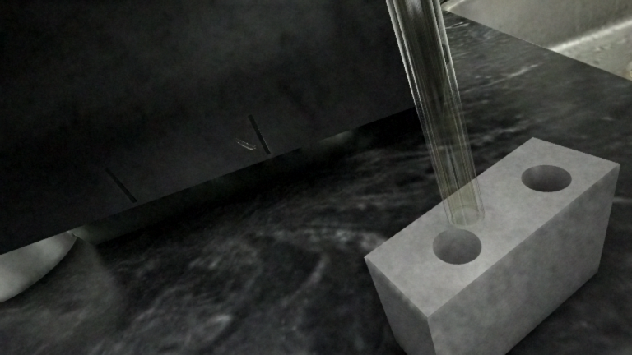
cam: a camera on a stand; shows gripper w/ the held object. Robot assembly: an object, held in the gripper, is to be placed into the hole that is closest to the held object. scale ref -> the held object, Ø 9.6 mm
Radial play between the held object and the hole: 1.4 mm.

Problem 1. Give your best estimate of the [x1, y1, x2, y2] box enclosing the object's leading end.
[447, 205, 484, 228]
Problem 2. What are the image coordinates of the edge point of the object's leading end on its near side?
(467, 228)
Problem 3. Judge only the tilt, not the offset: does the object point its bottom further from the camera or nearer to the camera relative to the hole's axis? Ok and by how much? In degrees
5.2° nearer
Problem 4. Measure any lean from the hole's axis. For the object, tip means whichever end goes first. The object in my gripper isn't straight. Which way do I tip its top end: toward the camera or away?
Toward the camera.
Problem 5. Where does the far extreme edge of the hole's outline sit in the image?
(454, 228)
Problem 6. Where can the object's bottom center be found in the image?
(465, 216)
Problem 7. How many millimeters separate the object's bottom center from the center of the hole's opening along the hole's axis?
3.5 mm
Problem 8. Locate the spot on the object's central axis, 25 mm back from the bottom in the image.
(446, 139)
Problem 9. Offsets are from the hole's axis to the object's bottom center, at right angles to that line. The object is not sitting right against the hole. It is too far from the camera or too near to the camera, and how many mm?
Too far from the camera, by 7.1 mm.
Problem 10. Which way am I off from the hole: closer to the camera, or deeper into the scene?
Deeper into the scene.
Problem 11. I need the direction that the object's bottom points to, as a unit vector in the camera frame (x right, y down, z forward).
[0.38, 0.81, 0.45]
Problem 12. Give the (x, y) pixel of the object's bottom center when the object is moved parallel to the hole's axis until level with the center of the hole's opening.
(466, 225)
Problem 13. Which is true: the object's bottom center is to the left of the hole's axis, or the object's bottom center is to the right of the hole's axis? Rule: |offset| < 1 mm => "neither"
right
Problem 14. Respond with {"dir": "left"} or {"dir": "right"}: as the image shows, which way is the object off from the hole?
{"dir": "right"}
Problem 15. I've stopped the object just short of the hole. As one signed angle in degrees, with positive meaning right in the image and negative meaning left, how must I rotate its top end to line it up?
5.2°
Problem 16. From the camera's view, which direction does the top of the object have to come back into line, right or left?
Right
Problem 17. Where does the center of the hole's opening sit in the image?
(456, 245)
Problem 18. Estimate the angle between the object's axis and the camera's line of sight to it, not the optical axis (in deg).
49.7
